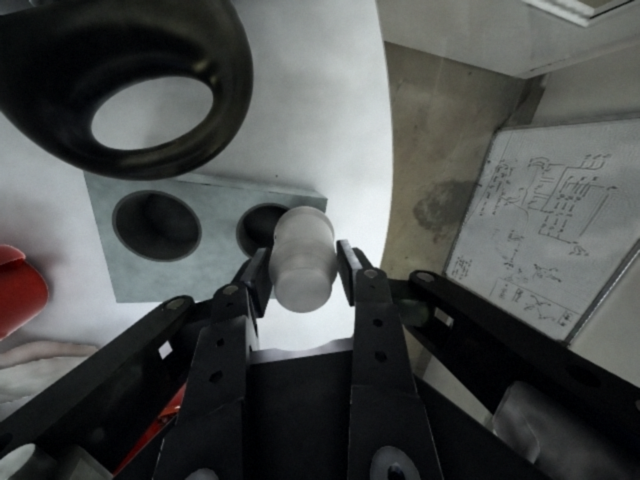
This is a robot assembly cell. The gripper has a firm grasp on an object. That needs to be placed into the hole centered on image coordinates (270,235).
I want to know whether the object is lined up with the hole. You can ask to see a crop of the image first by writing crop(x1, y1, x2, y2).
crop(170, 160, 370, 360)
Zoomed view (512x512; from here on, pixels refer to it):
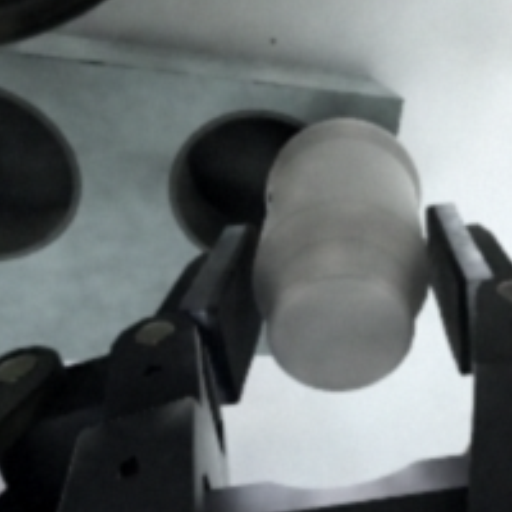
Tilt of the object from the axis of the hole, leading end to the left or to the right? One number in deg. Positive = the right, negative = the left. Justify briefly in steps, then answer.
Leading end at x=344, y=191
50 mm back along its center line: x=346, y=277
If it were straight, that would be at x=383, y=273
The difference has a component of 36.8 px to the left
At about 4.67 px/mm, that's 36.8 / 4.67 = 7.9 mm
Its rear end leans asin(7.9 / 50) = 9° that way, so its leading end points to the right
Answer: +9
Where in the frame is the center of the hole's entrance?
x=258, y=193
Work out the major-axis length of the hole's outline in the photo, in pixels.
158 px
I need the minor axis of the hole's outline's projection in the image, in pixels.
145 px
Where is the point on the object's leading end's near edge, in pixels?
x=329, y=118
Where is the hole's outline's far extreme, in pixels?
x=277, y=259
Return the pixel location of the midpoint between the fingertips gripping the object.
x=344, y=243
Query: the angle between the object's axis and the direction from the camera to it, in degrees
21 degrees
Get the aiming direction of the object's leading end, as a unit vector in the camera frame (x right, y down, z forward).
[-0.08, -0.39, 0.92]
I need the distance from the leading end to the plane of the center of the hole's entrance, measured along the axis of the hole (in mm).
5.3 mm
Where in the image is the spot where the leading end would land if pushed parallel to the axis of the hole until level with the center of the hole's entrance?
x=341, y=185
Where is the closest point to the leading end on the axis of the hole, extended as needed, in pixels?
x=258, y=199
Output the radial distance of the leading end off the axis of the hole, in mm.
25.6 mm
